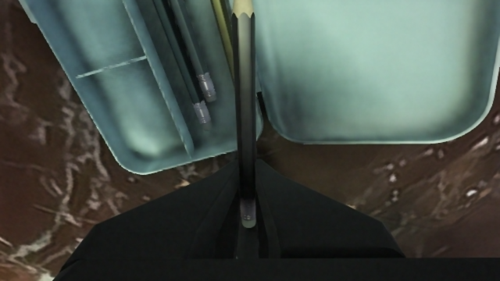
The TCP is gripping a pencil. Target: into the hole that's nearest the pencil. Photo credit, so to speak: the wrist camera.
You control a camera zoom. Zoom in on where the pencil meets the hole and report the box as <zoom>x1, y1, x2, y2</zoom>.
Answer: <zoom>210, 170, 310, 270</zoom>
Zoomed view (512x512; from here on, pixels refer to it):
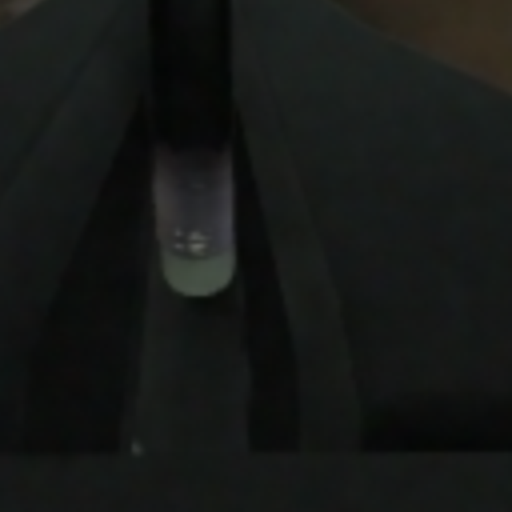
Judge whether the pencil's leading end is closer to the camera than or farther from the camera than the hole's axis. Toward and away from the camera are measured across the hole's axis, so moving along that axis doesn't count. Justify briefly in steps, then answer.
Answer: Leading end at (198,273), hole at (222,275)
Gap along the axis ≈ 3.1 mm
Pushed straight in, it lands at (205,297)
Its miss has a component of 15.4 px closer to the camera
Scale that way ≈ 7.33 px/mm
Offset = 15.4 / 7.33 = 2.1 mm
Final answer: Closer
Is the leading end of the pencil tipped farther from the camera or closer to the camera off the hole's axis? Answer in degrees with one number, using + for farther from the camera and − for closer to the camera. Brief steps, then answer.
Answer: If it were straight, the pencil would be seen about 47° from end-on
It's seen about 45° from end-on
Its back end leans 47 - 45 = 2° closer to the camera, so its leading end points farther from the camera
Final answer: 2
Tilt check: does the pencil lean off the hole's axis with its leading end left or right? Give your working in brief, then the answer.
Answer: Leading end at (198,273)
30 mm back along its center line: (191,18)
If it were straight, that would be at (121,23)
The difference has a component of 68.0 px right
At about 11.48 px/mm, that's 68.0 / 11.48 = 5.9 mm
Its back end leans asin(5.9 / 30) = 11° that way, so its leading end points left
Final answer: Left
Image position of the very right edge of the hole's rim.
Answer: (272,258)
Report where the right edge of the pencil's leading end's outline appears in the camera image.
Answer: (233,267)
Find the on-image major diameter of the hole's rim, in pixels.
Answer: 105
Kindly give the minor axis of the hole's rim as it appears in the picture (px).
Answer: 75
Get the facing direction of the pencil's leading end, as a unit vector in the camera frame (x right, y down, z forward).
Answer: [0.02, 0.89, 0.45]
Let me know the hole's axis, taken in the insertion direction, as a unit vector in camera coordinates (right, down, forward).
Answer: [0.22, 0.88, 0.43]
